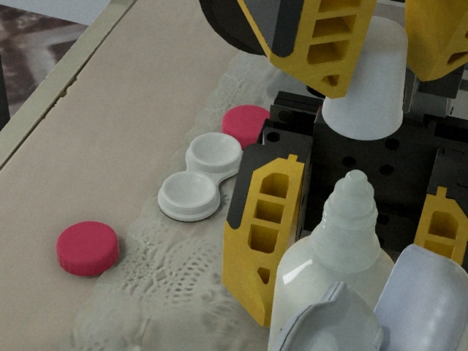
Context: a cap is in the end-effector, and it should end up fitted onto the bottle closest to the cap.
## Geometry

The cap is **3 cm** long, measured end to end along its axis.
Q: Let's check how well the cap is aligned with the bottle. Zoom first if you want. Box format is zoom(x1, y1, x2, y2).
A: zoom(260, 20, 460, 220)
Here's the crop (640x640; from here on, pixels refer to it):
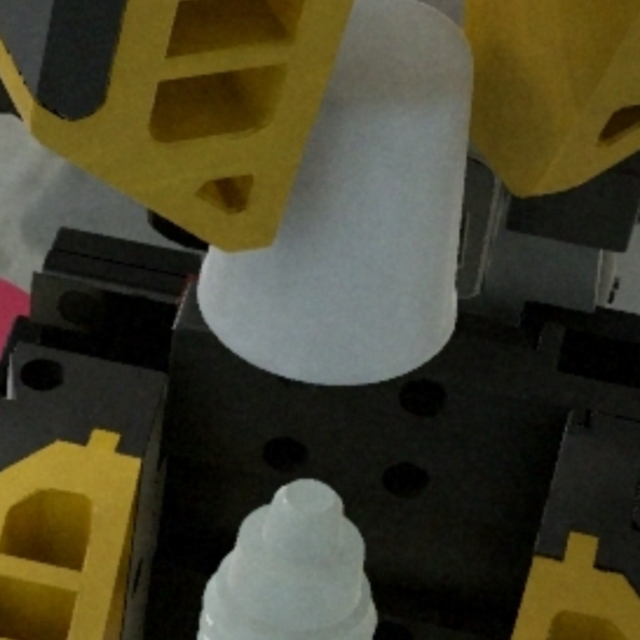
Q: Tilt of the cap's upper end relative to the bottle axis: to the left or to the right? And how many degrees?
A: left, 0.4°
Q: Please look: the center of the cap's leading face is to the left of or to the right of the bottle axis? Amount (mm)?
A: left, 1 mm
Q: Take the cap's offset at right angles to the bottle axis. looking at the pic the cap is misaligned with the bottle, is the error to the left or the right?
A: to the left
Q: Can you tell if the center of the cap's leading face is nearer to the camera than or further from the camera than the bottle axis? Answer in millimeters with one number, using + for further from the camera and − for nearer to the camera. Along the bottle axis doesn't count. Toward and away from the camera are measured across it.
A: 3
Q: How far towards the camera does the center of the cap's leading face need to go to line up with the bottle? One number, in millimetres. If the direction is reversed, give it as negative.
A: 3
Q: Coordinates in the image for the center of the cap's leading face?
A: (325, 305)
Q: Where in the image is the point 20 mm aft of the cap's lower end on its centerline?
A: (350, 135)
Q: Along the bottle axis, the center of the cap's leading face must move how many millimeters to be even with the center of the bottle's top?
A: 22 mm
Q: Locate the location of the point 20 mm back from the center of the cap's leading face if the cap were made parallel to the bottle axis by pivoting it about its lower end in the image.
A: (351, 135)
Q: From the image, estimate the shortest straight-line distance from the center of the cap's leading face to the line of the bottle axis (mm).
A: 3 mm
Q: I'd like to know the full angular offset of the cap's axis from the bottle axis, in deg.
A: 0.4°
